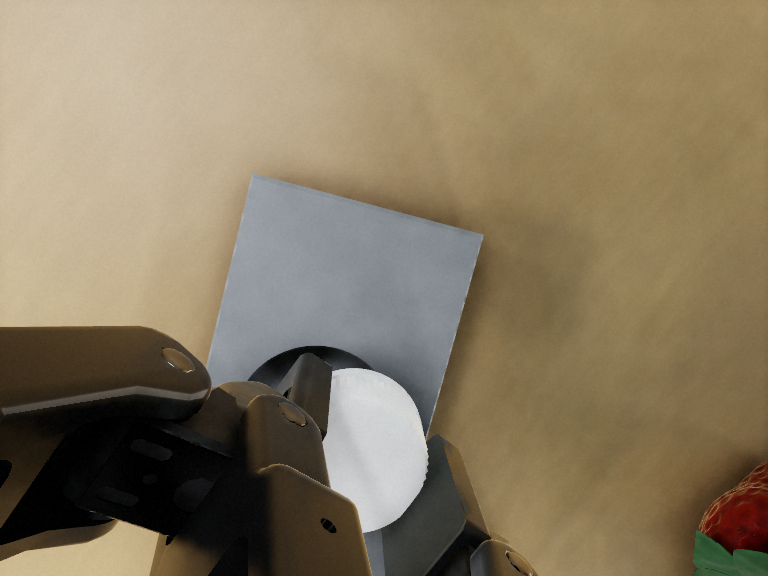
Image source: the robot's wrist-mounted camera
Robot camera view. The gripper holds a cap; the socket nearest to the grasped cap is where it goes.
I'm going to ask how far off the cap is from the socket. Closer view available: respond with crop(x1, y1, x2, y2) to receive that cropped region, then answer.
crop(180, 106, 650, 576)
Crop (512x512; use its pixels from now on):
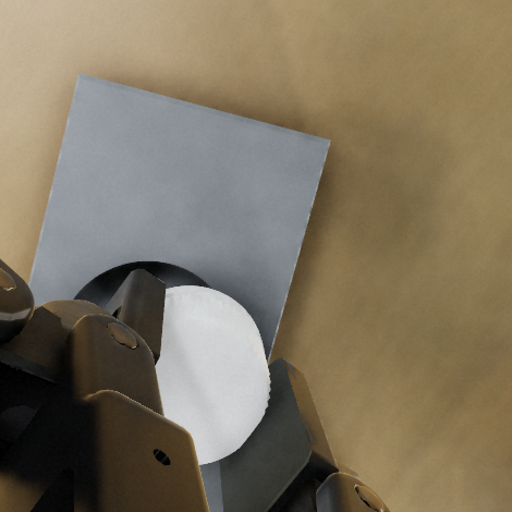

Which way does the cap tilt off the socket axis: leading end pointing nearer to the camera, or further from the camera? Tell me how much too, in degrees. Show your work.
If it were straight, the cap would be seen about 21° from end-on
It's seen about 23° from end-on
Its back end leans 23 - 21 = 2° further from the camera, so its leading end points nearer to the camera
Final answer: nearer, 2°

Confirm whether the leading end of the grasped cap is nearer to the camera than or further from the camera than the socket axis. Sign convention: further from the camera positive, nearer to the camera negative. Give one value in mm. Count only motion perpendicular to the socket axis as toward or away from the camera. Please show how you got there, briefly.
Leading end at [188, 357], socket at [146, 346]
Gap along the axis ≈ 1.8 mm
Pushed straight in, it lands at [187, 354]
Its miss has a component of 13.1 px further from the camera
Scale that way ≈ 4.58 px/mm
Offset = 13.1 / 4.58 = 2.9 mm
Final answer: 2.9

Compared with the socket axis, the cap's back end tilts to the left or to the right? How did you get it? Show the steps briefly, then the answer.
Leading end at [188, 357]
10 mm back along its center line: [189, 378]
If it were straight, that would be at [191, 376]
The difference has a component of 2.8 px to the left
At about 5.18 px/mm, that's 2.8 / 5.18 = 0.5 mm
Its back end leans asin(0.5 / 10) = 3° that way, so its leading end points to the right
Final answer: left
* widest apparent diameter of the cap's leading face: 151 px
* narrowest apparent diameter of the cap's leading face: 141 px
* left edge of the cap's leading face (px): [113, 366]
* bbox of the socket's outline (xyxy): [57, 261, 233, 429]
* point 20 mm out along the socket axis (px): [147, 384]
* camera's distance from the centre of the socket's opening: 15.2 cm
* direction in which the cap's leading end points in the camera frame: [-0.06, -0.18, 0.98]
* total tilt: 4°
